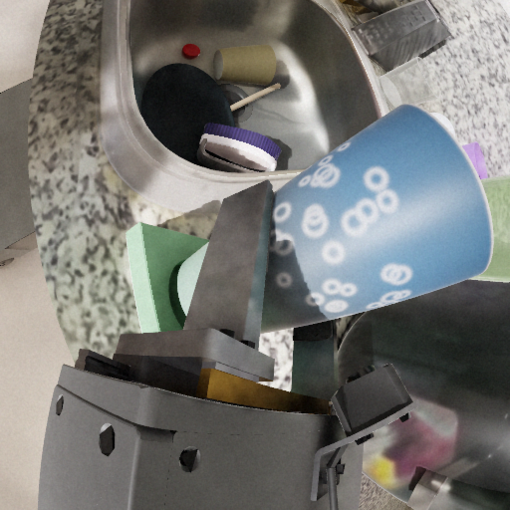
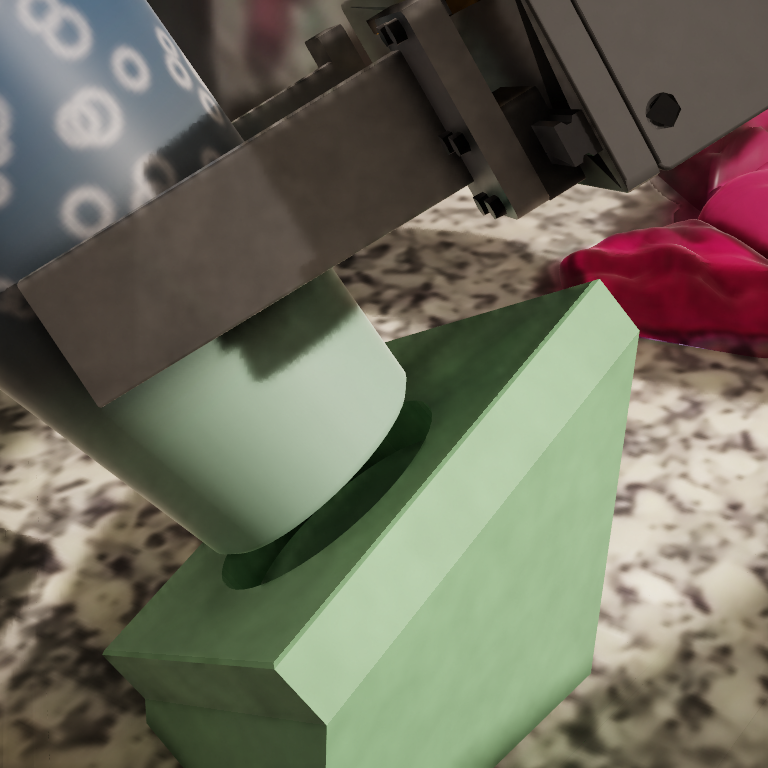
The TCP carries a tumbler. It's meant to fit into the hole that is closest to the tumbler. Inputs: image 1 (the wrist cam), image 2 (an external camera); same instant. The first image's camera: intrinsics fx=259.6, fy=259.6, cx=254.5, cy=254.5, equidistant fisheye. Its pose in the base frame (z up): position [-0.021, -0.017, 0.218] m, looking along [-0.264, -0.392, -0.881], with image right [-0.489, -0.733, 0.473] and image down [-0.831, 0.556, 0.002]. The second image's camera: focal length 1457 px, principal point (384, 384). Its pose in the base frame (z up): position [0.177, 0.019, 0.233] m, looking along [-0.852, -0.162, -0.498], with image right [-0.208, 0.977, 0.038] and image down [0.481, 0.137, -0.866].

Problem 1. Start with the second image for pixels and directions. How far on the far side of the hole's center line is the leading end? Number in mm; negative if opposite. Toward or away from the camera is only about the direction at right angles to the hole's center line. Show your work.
The second image: leading end at (313, 463), hole at (325, 491)
The first image: leading end at (207, 298), hole at (202, 300)
Let g be the gap along the axis, d the offset away from the second image's camera, and s the offset to the right in the second image
s ≈ 2.0 mm
In the second image it looks 5.9 mm out along the axis: 0.96 g + 0.29 d = 5.9
In the first image it looks 0.1 mm across the axis (down is positive): 0.58 d + 0.82 s = 0.1
Solving: g = 6.9 mm, d = -2.7 mm
=> -2.7

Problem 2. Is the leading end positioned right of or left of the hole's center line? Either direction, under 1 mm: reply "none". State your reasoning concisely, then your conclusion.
Leading end at (313, 463), hole at (325, 491)
Gap along the axis ≈ 7.1 mm
Pushed straight in, it lands at (335, 488)
Its miss has a component of 9.7 px right
Scale that way ≈ 4.77 px/mm
Offset = 9.7 / 4.77 = 2.0 mm
=> right
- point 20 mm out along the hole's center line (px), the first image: (226, 291)
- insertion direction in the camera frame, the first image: [-0.84, 0.37, 0.40]
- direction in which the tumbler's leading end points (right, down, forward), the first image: [-0.83, 0.41, 0.38]
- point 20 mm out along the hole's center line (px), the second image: (264, 422)
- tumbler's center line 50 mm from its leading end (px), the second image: (146, 289)
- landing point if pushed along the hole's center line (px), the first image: (199, 301)

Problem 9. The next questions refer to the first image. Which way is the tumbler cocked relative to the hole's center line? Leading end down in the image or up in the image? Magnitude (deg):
down, 2 degrees

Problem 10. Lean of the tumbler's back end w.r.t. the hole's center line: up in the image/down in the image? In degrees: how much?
up, 2 degrees

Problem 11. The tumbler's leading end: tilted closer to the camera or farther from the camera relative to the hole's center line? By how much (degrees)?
closer, 1 degree
